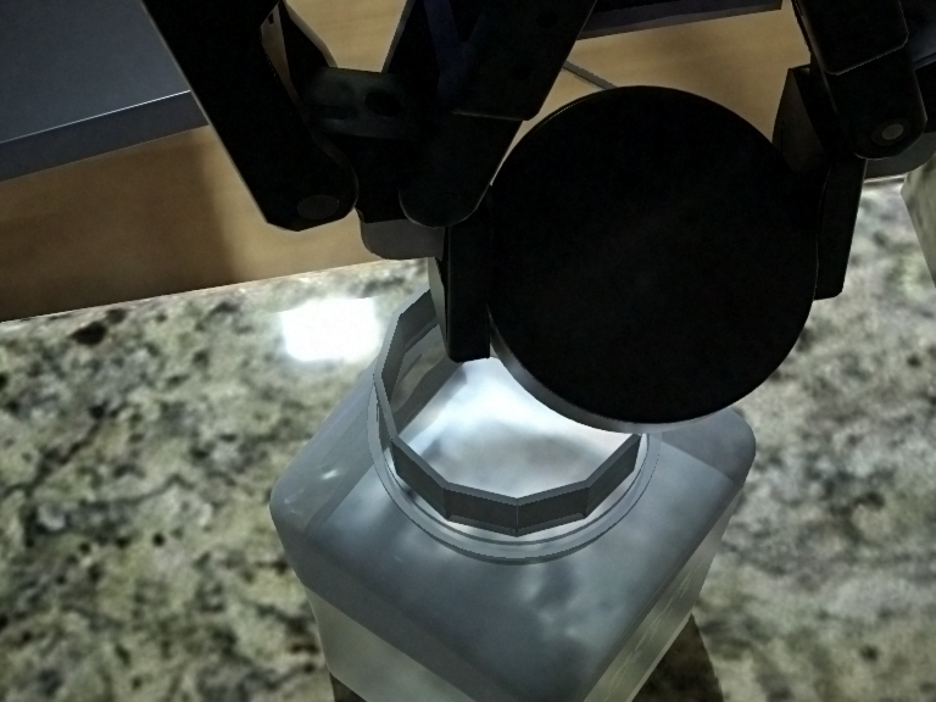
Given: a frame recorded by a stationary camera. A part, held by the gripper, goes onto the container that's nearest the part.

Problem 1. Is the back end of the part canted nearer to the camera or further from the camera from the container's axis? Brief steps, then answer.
Lower end at x=632, y=273
10 mm back along its center line: x=642, y=263
If it were straight, that would be at x=637, y=244
The difference has a component of 16.7 px nearer to the camera
At about 5.22 px/mm, that's 16.7 / 5.22 = 3.2 mm
Its back end leans asin(3.2 / 10) = 19° that way, so its lower end points further from the camera
Answer: nearer

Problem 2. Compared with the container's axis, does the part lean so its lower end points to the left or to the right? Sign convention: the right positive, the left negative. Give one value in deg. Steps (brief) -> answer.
Lower end at x=632, y=273
10 mm back along its center line: x=642, y=263
If it were straight, that would be at x=637, y=244
The difference has a component of 6.1 px to the right
At about 6.05 px/mm, that's 6.1 / 6.05 = 1.0 mm
Its back end leans asin(1.0 / 10) = 6° that way, so its lower end points to the left
Answer: -6

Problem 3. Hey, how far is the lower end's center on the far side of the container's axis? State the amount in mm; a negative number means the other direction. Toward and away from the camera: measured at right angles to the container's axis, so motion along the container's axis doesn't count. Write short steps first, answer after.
Lower end at x=632, y=273, container at x=514, y=373
Gap along the axis ≈ 12.2 mm
Pushed straight on, it lands at x=627, y=306
Its miss has a component of 76.7 px further from the camera
Scale that way ≈ 5.03 px/mm
Offset = 76.7 / 5.03 = 15.2 mm
Answer: +15.2
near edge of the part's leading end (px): x=613, y=432
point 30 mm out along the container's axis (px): x=516, y=292
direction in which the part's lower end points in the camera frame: [-0.05, 0.12, 0.99]
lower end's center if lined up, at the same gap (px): x=515, y=342
